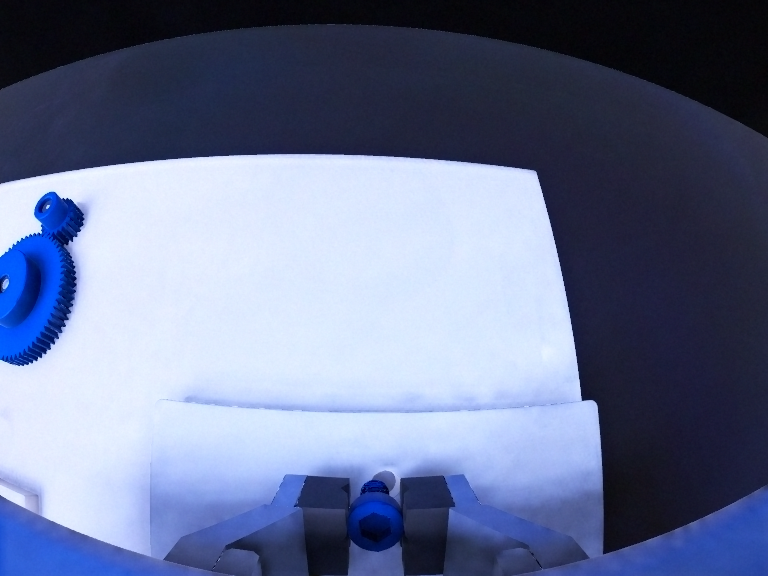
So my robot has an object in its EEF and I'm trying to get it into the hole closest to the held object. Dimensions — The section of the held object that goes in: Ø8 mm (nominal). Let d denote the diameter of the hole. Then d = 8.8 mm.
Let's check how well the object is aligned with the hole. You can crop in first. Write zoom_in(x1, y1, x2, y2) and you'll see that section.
zoom_in(330, 450, 430, 550)
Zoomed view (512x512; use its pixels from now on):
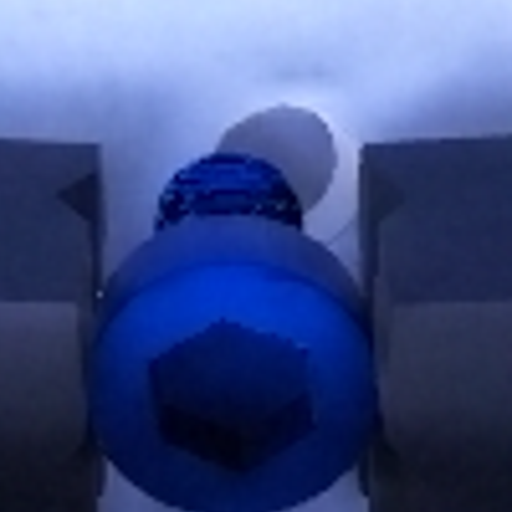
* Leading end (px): (228, 217)
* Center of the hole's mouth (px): (286, 180)
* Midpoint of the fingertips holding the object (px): (230, 256)
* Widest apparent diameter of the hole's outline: 155 px
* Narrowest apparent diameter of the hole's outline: 146 px
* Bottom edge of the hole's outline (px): (286, 255)
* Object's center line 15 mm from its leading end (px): (230, 301)
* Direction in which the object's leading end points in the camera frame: [-0.03, 0.24, 0.97]
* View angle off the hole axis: 8°

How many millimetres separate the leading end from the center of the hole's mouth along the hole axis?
Can't tell exactly from nearly end-on: probably 0 to 6 mm. A look from the side would settle it.
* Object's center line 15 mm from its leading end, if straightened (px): (247, 254)
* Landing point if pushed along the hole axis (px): (225, 209)

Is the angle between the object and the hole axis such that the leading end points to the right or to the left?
Right

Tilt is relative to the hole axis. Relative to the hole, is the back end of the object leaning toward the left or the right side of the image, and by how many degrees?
Toward the left side, 3 degrees

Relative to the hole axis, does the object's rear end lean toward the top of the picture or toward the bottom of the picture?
Down

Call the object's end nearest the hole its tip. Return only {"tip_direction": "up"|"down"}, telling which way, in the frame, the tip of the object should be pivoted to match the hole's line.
{"tip_direction": "down"}

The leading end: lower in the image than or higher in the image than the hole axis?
Lower
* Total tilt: 10°
